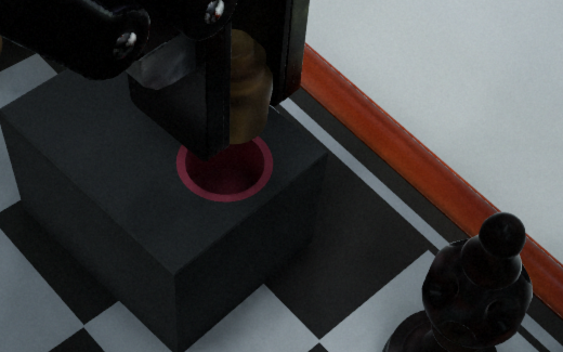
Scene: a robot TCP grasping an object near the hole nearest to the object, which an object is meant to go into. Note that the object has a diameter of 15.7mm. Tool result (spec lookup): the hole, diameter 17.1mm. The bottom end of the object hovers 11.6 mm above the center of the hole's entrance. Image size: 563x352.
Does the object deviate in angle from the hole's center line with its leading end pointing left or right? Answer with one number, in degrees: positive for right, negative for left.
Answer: 1
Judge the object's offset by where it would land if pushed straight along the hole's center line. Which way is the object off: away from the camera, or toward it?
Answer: away
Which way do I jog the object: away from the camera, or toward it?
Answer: toward
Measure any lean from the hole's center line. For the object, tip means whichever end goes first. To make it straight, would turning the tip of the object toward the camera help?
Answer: Yes
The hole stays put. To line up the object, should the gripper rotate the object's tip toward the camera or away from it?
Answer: Rotate the tip 2° toward the camera.
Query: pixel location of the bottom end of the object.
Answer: (232,118)
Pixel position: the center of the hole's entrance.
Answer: (225,162)
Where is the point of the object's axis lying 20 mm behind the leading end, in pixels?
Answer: (233,55)
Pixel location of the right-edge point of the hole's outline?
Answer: (264,163)
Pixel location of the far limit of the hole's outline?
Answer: (226,131)
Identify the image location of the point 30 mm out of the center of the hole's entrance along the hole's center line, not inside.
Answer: (228,70)
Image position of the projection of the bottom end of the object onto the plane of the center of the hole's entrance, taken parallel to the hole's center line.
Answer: (231,151)
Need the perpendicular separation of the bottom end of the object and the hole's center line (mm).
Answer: 3 mm
